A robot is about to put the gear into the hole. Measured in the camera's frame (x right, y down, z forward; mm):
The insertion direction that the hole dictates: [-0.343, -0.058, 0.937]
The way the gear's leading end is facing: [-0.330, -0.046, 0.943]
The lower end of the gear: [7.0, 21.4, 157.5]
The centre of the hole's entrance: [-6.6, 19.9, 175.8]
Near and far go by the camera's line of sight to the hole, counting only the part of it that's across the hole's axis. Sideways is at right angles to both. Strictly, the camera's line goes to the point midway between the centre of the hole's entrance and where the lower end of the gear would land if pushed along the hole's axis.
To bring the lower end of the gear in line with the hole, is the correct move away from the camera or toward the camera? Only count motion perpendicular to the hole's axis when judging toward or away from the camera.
Toward

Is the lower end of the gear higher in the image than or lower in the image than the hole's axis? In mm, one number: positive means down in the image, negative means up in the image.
-2.8

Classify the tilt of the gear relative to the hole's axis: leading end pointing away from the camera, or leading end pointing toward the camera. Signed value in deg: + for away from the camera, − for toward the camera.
1

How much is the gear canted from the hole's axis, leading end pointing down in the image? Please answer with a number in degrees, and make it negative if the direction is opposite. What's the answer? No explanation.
0
